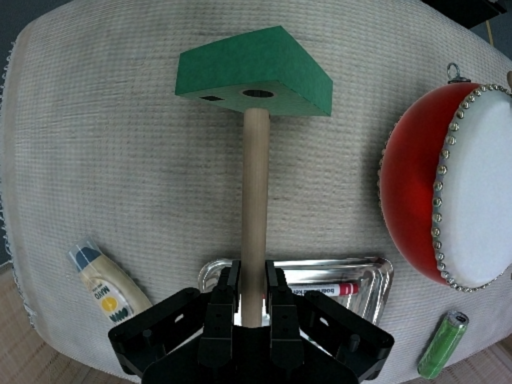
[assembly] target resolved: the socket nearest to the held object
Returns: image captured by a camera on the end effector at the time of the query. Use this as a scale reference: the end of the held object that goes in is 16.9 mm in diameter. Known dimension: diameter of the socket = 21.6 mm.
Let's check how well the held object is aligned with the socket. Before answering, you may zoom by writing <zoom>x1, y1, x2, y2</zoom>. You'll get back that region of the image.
<zoom>160, 30, 350, 220</zoom>
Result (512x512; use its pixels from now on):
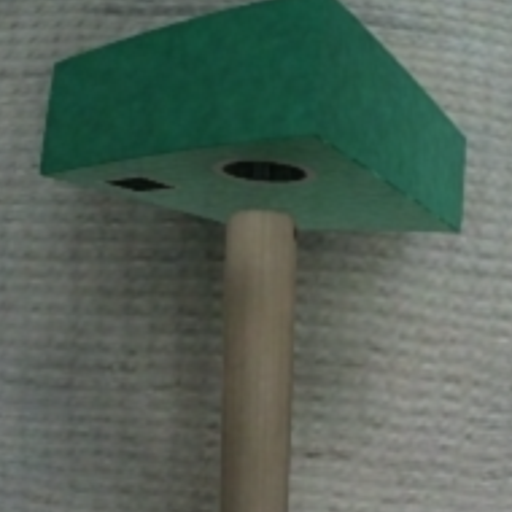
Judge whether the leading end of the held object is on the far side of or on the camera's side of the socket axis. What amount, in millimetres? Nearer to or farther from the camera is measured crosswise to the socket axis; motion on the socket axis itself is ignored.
Hard to tell from this view: probably between 15.0 mm to the camera's side and 2.0 mm to the camera's side. I'd look again from closer, or from another side.
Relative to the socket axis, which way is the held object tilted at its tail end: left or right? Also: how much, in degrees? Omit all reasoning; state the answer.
right, 3°
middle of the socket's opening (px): (264, 172)
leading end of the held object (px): (262, 214)
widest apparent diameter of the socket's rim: 85 px
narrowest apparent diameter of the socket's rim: 20 px
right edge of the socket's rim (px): (307, 176)
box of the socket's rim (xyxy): [222, 161, 306, 182]
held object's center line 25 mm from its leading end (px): (259, 317)
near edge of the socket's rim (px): (265, 161)
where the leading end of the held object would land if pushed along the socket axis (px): (266, 162)
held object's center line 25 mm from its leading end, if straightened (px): (253, 317)
